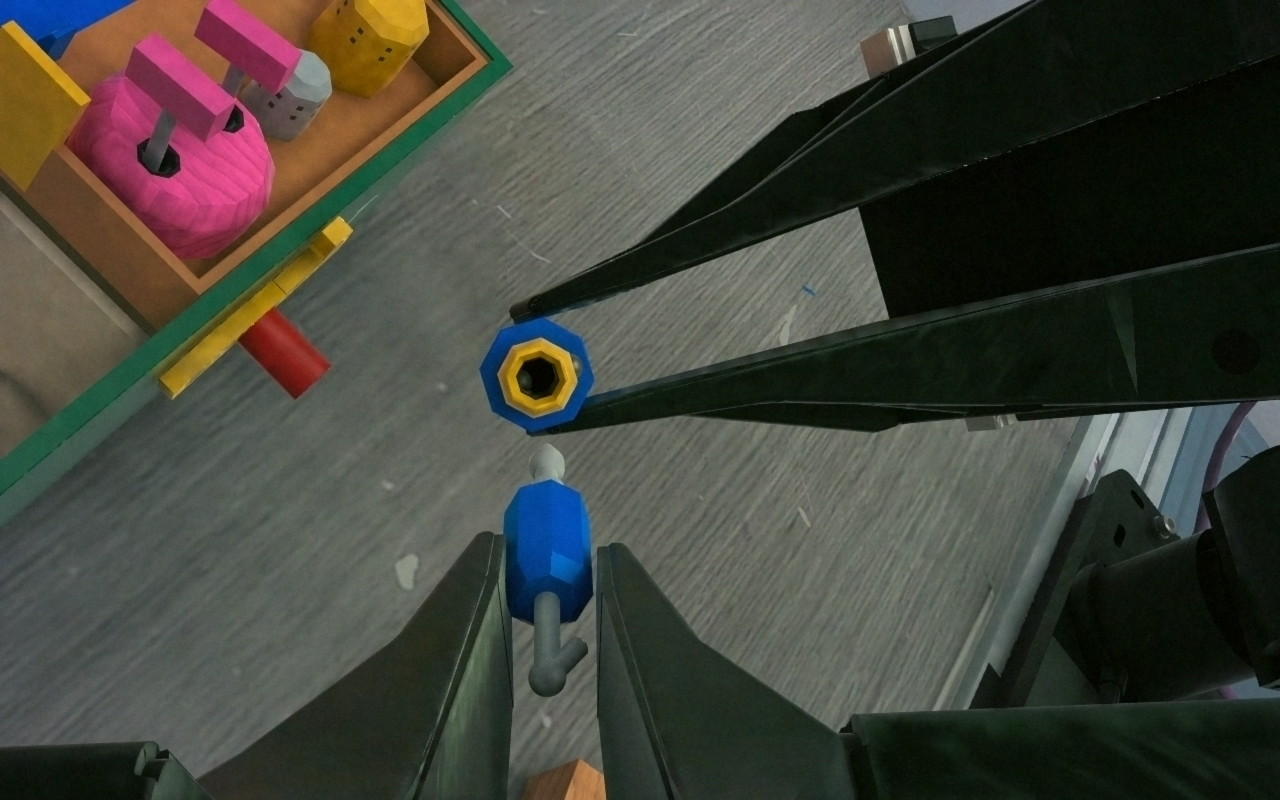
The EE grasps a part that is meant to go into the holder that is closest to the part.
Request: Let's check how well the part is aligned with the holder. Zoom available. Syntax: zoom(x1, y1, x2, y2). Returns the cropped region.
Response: zoom(370, 240, 690, 560)
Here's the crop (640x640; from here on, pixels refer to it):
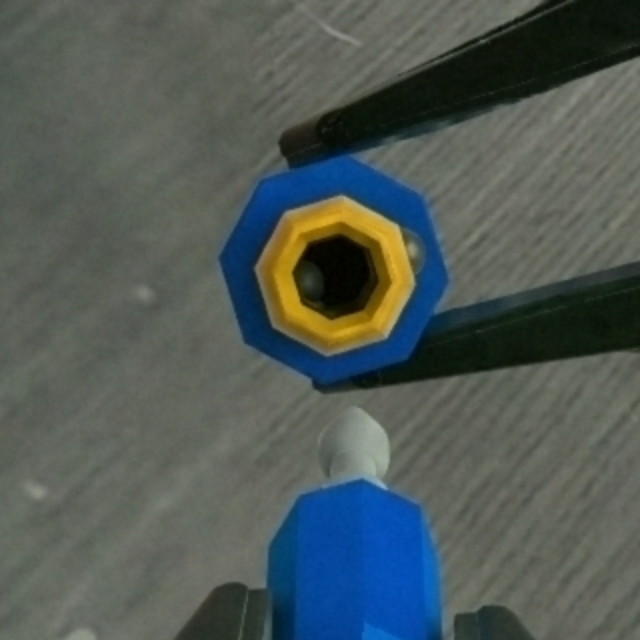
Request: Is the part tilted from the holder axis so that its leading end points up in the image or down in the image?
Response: Up
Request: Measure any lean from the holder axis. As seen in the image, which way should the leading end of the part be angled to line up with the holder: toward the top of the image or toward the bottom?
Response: bottom
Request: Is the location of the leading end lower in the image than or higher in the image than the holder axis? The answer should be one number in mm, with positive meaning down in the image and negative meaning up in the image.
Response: 7.2
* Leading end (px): (353, 417)
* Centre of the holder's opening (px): (335, 276)
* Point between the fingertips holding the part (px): (346, 579)
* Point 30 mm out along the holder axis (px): (329, 306)
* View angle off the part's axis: 26.7°
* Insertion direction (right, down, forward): [-0.06, -0.08, 1.00]
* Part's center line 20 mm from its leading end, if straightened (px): (350, 457)
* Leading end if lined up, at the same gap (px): (330, 302)
